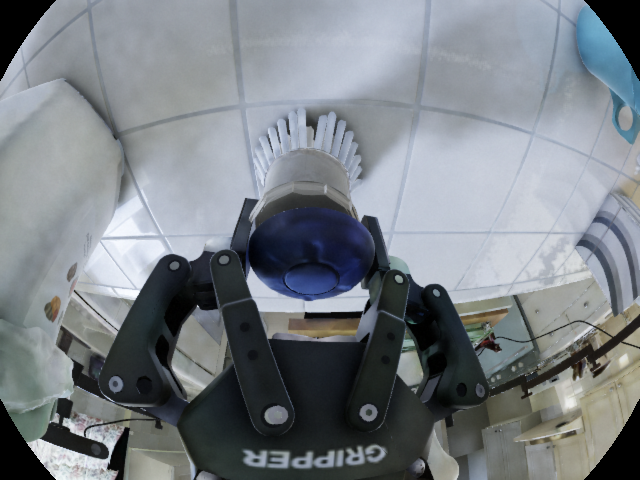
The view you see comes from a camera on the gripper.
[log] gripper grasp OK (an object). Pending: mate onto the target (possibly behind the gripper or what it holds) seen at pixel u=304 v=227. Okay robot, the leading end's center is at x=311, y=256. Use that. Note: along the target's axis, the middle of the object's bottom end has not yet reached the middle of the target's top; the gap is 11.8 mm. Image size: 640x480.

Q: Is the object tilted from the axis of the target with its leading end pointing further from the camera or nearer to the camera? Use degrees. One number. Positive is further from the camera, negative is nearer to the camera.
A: -1

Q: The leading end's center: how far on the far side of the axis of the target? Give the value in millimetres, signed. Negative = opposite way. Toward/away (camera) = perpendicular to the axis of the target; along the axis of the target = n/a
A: +7.4

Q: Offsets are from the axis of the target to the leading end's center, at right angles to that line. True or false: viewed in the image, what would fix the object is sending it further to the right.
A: False

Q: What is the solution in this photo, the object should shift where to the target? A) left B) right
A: A

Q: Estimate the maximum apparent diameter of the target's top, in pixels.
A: 107 px

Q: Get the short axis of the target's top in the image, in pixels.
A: 80 px

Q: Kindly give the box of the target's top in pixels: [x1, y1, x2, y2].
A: [252, 181, 359, 261]

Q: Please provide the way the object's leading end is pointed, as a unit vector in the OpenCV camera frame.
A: [-0.03, -0.71, 0.70]

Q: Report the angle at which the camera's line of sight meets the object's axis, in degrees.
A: 49°

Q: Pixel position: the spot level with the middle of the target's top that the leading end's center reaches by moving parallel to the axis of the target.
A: x=311, y=238
